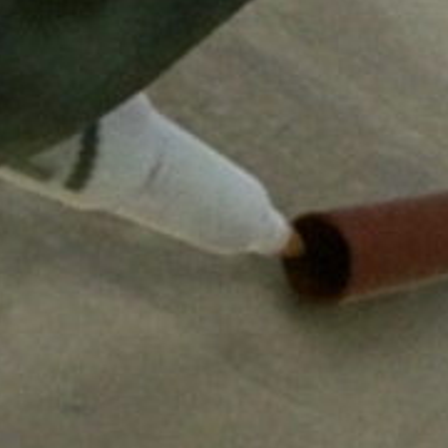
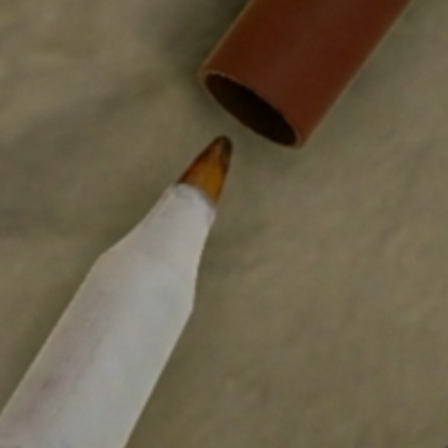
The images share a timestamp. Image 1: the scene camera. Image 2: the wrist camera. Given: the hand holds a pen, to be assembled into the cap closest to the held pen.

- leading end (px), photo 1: (298, 249)
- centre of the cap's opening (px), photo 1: (317, 259)
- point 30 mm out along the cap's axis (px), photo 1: (100, 304)
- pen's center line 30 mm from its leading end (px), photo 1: (146, 168)
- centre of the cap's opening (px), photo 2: (250, 109)
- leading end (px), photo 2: (226, 139)
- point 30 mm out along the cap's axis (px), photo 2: (23, 413)
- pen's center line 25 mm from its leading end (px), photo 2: (88, 385)
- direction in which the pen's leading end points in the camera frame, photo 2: [0.36, -0.62, 0.70]
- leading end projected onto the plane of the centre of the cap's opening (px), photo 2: (252, 103)
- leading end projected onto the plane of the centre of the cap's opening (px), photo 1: (320, 245)

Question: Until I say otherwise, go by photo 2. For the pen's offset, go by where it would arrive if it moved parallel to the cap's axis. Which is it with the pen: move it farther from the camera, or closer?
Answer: Move it farther from the camera, 2 mm.

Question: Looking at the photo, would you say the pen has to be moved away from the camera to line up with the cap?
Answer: Yes

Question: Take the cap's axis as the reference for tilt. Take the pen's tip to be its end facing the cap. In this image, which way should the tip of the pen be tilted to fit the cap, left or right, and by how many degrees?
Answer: Right, 6 degrees

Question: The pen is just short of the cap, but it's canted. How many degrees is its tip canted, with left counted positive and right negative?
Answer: +6°

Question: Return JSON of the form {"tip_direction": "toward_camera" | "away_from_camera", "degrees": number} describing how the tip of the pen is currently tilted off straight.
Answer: {"tip_direction": "away_from_camera", "degrees": 24}
